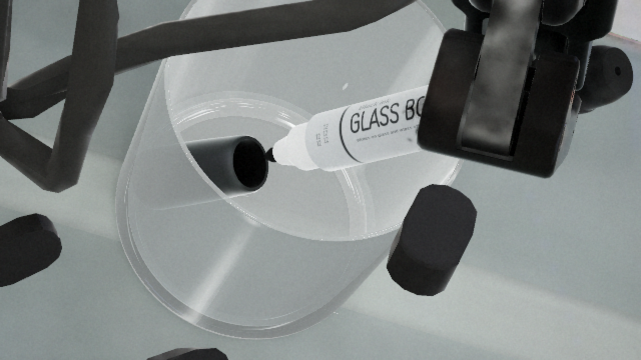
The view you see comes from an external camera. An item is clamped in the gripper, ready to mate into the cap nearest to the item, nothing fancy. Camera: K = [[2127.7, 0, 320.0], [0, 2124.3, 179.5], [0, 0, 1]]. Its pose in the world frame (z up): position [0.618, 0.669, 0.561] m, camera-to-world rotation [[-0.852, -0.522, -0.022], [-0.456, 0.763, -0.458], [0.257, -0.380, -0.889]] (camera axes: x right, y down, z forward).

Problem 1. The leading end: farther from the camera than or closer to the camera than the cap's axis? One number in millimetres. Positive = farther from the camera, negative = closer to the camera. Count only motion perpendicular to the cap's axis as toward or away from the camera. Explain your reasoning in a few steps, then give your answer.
Leading end at (265, 156), cap at (249, 163)
Gap along the axis ≈ 7.2 mm
Pushed straight in, it lands at (246, 160)
Its miss has a component of 3.0 px closer to the camera
Scale that way ≈ 2.46 px/mm
Offset = 3.0 / 2.46 = 1.2 mm
Final answer: -1.2

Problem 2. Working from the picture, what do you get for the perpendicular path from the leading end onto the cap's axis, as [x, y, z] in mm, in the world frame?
[-1.3, -0.1, -1.0]

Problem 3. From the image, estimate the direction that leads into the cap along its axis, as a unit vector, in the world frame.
[0.57, 0.13, -0.81]

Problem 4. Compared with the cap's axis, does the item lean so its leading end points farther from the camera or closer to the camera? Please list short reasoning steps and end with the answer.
If it were straight, the item would be seen about 48° from end-on
It's seen about 43° from end-on
Its rear end leans 48 - 43 = 5° closer to the camera, so its leading end points farther from the camera
Final answer: Farther

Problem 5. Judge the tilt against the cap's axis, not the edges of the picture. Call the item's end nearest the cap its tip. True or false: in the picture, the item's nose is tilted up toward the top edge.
False

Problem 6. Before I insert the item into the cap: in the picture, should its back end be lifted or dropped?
Dropped

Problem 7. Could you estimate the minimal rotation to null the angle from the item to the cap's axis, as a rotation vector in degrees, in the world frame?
[2, -6, 0]

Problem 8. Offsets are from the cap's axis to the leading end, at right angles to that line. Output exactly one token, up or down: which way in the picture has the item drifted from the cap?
up

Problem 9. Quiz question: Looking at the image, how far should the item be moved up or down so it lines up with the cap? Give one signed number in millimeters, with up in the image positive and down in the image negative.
-1.1 mm

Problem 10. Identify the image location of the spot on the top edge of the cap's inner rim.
(245, 139)

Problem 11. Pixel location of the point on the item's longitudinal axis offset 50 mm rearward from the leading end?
(396, 125)

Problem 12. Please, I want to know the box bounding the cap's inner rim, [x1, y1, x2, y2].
[232, 139, 266, 187]

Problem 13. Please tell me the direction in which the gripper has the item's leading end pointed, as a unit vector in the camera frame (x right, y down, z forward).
[-0.68, 0.15, 0.71]
